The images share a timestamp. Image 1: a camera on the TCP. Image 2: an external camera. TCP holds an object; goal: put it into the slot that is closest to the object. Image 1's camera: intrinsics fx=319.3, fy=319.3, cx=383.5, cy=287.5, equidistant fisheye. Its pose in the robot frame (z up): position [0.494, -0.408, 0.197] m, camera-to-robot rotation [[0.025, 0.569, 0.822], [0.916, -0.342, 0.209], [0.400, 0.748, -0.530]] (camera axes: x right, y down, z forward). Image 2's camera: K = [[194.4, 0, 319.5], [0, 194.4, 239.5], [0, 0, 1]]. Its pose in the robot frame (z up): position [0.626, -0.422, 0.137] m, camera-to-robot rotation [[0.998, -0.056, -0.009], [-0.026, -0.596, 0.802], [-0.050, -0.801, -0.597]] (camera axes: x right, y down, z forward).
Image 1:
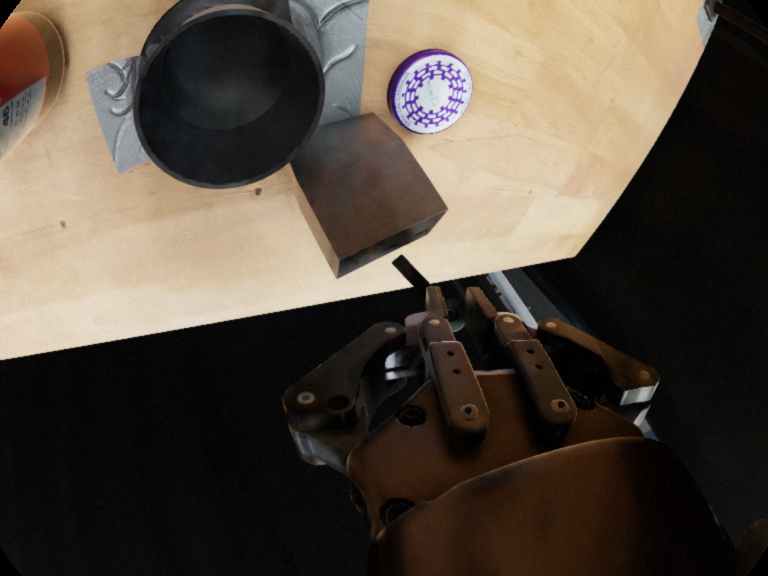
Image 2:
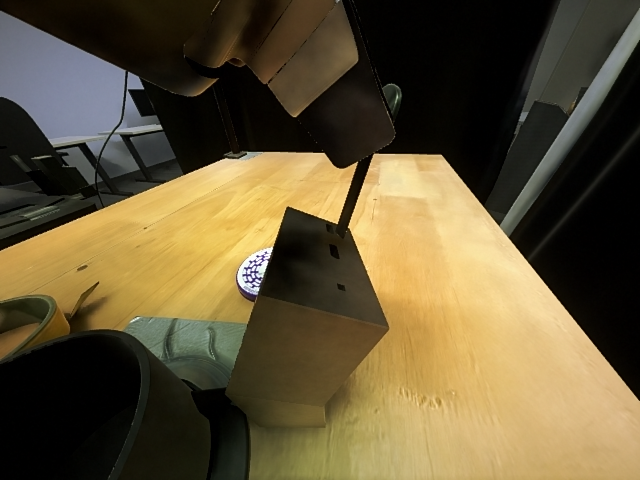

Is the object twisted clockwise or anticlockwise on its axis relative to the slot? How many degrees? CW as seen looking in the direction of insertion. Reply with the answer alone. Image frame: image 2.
anticlockwise, 12°

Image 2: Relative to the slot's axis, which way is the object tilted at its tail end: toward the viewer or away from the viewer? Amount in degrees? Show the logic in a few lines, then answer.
If it were straight, the object would be seen about 68° from end-on
It's seen about 79° from end-on
Its tail end leans 79 - 68 = 11° away from the viewer, so its leading end points toward the viewer
Answer: away, 11°

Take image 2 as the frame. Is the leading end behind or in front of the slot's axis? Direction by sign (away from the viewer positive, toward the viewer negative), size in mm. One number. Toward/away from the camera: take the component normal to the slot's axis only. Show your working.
Image 2: leading end at [338, 235], slot at [334, 251]
Image 1: leading end at [396, 258], slot at [389, 247]
Let g be the gap along the axis, d the offset away from image 2's camera, and s the offset to the right in image 2
s ≈ -1.1 mm
In image 2 it looks 6.3 mm out along the axis: 0.89 g + 0.45 d = 6.3
In image 1 it looks 0.4 mm across the axis (right is positive): 0.78 d - 0.62 s = 0.4
Solving: g = 7.3 mm, d = -0.4 mm
Answer: -0.4

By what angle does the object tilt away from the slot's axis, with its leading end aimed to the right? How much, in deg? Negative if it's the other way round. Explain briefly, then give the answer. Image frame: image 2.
Leading end at [338, 235]
50 mm back along its center line: [383, 99]
If it were straight, that would be at [410, 93]
The difference has a component of 23.6 px to the left
At about 3.16 px/mm, that's 23.6 / 3.16 = 7.5 mm
Its tail end leans asin(7.5 / 50) = 9° that way, so its leading end points to the right
Answer: 9
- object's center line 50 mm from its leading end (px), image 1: [457, 322]
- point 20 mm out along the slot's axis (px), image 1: [406, 278]
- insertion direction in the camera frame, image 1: [-0.49, -0.87, 0.10]
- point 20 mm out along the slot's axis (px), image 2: [355, 208]
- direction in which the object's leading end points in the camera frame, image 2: [-0.28, 0.93, 0.24]
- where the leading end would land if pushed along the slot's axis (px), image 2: [331, 250]
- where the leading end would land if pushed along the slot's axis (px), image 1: [389, 247]

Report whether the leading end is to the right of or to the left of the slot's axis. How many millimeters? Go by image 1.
right, 0.4 mm
